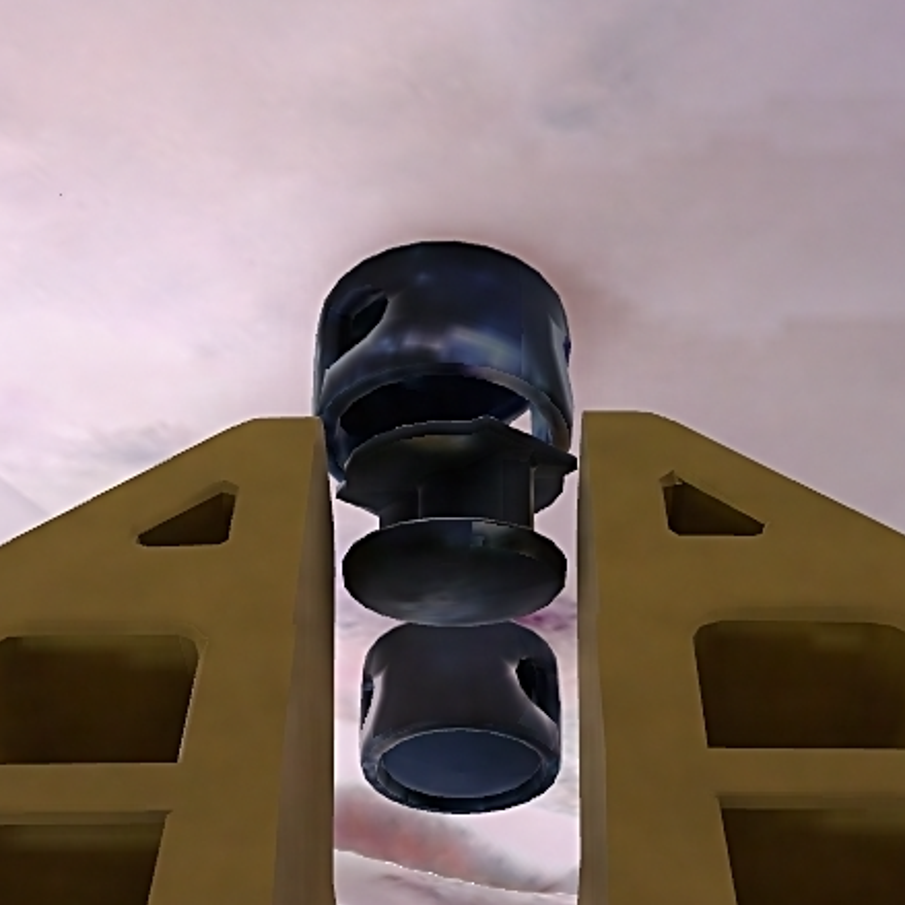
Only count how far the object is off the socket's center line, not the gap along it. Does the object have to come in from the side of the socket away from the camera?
No
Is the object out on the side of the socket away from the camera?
No
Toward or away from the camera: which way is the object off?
Toward the camera
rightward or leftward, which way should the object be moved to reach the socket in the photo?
leftward
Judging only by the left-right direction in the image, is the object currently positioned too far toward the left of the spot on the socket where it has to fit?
No
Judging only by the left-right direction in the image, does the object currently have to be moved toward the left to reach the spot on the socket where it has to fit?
Yes
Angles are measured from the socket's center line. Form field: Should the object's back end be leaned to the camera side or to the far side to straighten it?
The back end should be leaned 11° to the camera side.
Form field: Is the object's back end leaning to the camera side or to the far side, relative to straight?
The back end leans 11° to the far side.
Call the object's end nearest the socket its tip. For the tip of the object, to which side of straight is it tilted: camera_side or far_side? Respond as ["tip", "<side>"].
["tip", "camera_side"]
